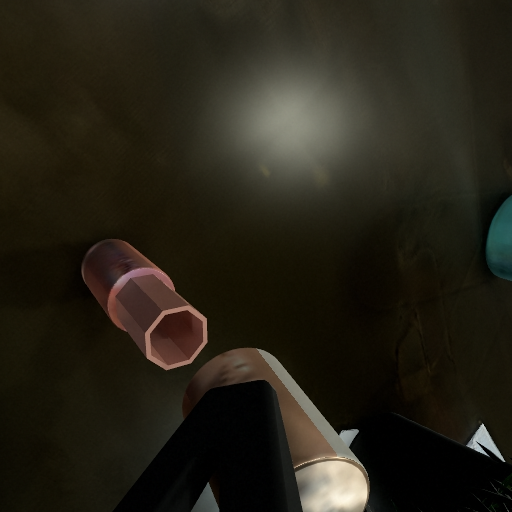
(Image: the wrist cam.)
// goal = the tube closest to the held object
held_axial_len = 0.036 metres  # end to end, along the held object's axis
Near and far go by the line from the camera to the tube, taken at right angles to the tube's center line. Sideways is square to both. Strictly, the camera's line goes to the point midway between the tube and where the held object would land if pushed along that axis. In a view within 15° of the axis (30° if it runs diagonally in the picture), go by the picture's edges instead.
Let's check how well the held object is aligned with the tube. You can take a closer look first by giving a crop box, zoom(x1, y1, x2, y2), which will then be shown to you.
zoom(90, 220, 350, 480)
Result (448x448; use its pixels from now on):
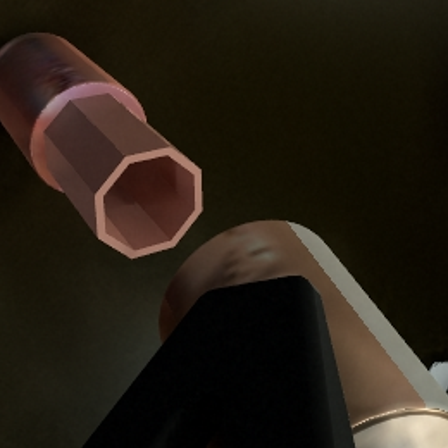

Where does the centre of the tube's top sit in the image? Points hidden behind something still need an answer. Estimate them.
(151,203)

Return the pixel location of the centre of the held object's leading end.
(249,300)

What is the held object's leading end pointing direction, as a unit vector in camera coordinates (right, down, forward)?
[-0.39, -0.34, 0.86]

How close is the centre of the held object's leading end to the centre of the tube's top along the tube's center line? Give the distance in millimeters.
34.4 mm

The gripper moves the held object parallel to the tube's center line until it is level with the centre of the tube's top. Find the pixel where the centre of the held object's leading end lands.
(154,200)

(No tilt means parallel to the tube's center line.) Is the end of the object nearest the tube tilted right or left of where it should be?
right
